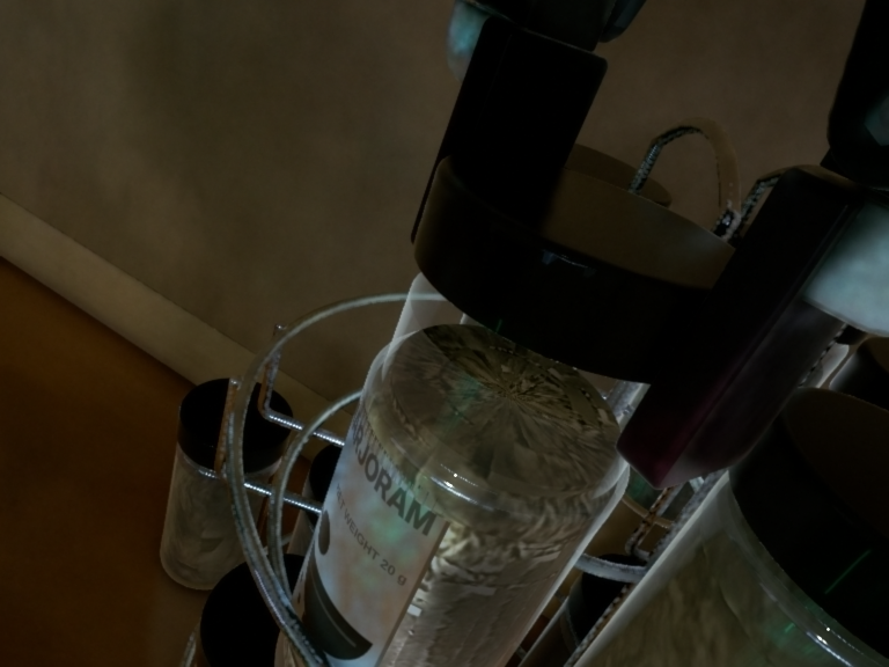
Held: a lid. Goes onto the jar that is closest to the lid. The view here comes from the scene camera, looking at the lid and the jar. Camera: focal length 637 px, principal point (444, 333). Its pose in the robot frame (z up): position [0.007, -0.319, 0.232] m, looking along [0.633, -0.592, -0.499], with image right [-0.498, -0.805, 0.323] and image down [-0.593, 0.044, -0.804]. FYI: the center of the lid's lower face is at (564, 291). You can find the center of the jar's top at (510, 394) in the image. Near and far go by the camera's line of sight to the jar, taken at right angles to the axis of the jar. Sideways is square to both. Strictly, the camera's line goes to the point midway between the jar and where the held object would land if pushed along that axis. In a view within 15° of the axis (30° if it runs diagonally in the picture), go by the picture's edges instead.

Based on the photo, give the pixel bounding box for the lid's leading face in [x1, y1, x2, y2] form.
[412, 223, 717, 386]

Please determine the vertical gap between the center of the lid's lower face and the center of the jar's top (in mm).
18 mm

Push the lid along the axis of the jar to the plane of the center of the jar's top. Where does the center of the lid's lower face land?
(517, 385)

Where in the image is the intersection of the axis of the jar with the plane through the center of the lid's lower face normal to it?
(558, 298)

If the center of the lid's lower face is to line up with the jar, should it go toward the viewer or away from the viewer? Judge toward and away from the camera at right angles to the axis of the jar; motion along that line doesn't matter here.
toward

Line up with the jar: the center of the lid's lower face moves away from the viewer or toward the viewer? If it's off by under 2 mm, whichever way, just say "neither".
toward

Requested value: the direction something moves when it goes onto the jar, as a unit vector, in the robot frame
[0.00, 0.00, -1.00]

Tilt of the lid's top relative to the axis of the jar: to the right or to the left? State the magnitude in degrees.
left, 3.0 deg

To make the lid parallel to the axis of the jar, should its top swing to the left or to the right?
right

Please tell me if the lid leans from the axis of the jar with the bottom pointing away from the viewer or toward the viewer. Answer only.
toward

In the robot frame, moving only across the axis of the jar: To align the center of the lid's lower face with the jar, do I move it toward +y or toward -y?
+y

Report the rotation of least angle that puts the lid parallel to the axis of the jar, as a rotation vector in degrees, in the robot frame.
[0, -4, 0]
